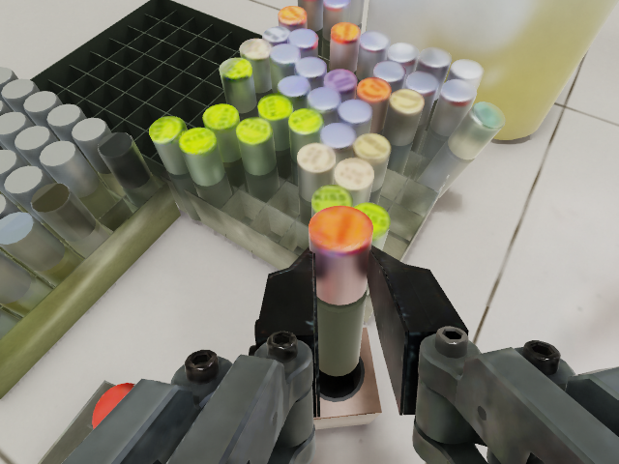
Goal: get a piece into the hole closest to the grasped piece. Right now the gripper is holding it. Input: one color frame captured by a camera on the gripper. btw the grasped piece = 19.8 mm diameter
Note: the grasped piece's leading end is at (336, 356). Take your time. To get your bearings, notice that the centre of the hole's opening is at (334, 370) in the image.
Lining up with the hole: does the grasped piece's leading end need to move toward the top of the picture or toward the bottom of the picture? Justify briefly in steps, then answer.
Leading end at (336, 356), hole at (334, 370)
Gap along the axis ≈ 8.3 mm
Pushed straight in, it lands at (335, 361)
Its miss has a component of 8.8 px toward the top of the picture
Scale that way ≈ 2.29 px/mm
Offset = 8.8 / 2.29 = 3.8 mm
So: Down
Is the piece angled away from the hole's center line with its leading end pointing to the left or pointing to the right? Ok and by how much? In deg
1 degree right
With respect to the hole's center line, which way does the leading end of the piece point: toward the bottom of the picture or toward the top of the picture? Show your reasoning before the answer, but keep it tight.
Leading end at (336, 356)
50 mm back along its center line: (338, 283)
If it were straight, that would be at (344, 318)
The difference has a component of 37.0 px toward the top of the picture
At about 2.8 px/mm, that's 37.0 / 2.8 = 13.2 mm
Its rear end leans asin(13.2 / 50) = 15° that way, so its leading end points toward the bottom of the picture
So: Down
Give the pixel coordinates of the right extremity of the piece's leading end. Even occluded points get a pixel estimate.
(358, 356)
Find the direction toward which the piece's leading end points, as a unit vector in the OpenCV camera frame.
[0.03, 0.73, 0.69]
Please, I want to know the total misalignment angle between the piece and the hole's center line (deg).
15
